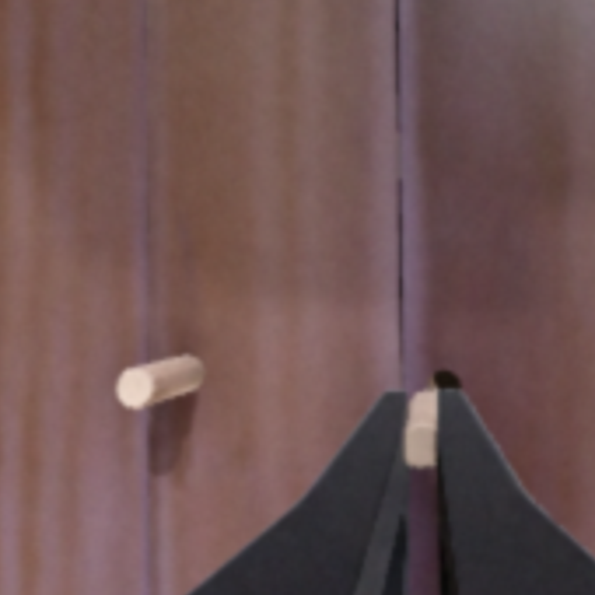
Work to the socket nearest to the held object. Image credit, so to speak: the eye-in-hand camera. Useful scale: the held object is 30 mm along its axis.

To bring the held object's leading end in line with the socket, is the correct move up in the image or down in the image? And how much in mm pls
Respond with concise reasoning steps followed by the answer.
Leading end at [426, 408], socket at [444, 387]
Gap along the axis ≈ 2.5 mm
Pushed straight in, it lands at [428, 405]
Its miss has a component of 18.3 px down in the image
Scale that way ≈ 6.44 px/mm
Offset = 18.3 / 6.44 = 2.8 mm
Answer: Up, 2.8 mm

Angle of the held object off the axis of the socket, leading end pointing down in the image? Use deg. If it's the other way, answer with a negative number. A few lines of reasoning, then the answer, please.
Leading end at [426, 408]
30 mm back along its center line: [421, 446]
If it were straight, that would be at [402, 446]
The difference has a component of 0.3 px up in the image
At about 8.48 px/mm, that's 0.3 / 8.48 = 0.0 mm
Its back end leans asin(0.0 / 30) = 0° that way
Answer: 0

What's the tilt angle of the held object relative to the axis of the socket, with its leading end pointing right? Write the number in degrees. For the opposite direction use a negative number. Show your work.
Leading end at [426, 408]
30 mm back along its center line: [421, 446]
If it were straight, that would be at [402, 446]
The difference has a component of 19.1 px right
At about 8.41 px/mm, that's 19.1 / 8.41 = 2.3 mm
Its back end leans asin(2.3 / 30) = 4° that way, so its leading end points left
Answer: -4

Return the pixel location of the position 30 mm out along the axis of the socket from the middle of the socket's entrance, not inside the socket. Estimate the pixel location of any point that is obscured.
[424, 419]

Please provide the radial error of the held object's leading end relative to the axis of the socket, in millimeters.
3.7 mm
